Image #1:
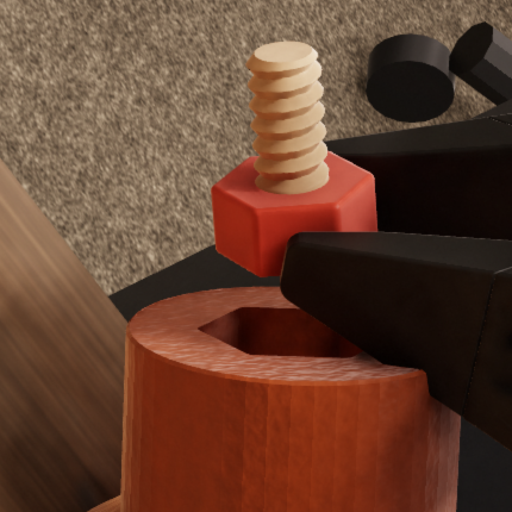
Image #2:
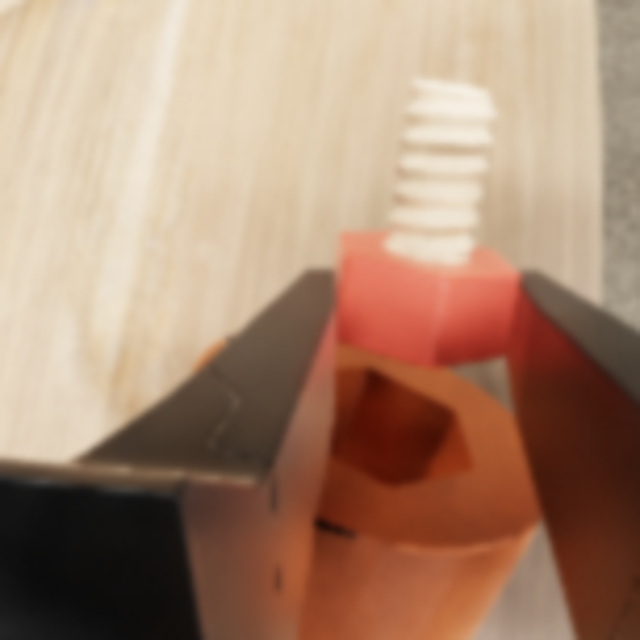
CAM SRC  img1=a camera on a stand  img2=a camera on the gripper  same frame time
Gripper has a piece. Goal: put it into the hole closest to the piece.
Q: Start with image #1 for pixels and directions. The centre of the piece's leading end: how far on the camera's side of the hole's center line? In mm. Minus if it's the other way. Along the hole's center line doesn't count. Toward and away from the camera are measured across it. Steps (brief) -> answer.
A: Image #1: leading end at (297,246), hole at (294,331)
Image #2: leading end at (412,334), hole at (377,419)
Let g be the gap along the axis, d the offset away from image #1's camera, and s the offset to the right in image #1
s ≈ -0.2 mm
In image #1 it looks 14.3 mm out along the axis: 0.96 g + 0.28 d = 14.3
In image #2 it looks 0.2 mm across the axis (right is positive): 0.97 d + 0.23 s = 0.2
Solving: g = 14.8 mm, d = 0.3 mm
Answer: -0.3
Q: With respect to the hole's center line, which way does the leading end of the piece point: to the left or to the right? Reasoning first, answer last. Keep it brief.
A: Leading end at (297,246)
30 mm back along its center line: (284,80)
If it were straight, that would be at (304,71)
The difference has a component of 18.9 px to the left
At about 6.06 px/mm, that's 18.9 / 6.06 = 3.1 mm
Its back end leans asin(3.1 / 30) = 6° that way, so its leading end points to the right
Answer: right
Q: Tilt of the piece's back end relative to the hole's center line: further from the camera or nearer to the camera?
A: nearer
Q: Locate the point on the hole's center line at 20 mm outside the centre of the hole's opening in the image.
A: (299,216)
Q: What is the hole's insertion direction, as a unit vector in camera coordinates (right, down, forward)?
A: [-0.03, 0.98, 0.20]
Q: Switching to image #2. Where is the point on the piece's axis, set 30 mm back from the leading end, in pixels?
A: (448,122)
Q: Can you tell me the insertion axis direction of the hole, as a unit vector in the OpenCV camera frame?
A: [-0.30, 0.92, 0.25]
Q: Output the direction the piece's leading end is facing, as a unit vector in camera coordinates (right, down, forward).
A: [-0.14, 0.98, 0.16]
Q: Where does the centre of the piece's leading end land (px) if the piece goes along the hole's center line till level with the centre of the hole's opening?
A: (378,419)
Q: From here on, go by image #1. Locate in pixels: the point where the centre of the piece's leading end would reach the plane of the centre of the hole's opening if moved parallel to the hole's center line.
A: (293,331)
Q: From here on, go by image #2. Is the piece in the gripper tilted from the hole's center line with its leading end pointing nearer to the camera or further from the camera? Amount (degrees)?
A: nearer, 4 deg
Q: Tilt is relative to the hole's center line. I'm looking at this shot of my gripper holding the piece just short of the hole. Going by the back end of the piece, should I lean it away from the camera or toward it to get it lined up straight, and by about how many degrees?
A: Toward the camera, 4°
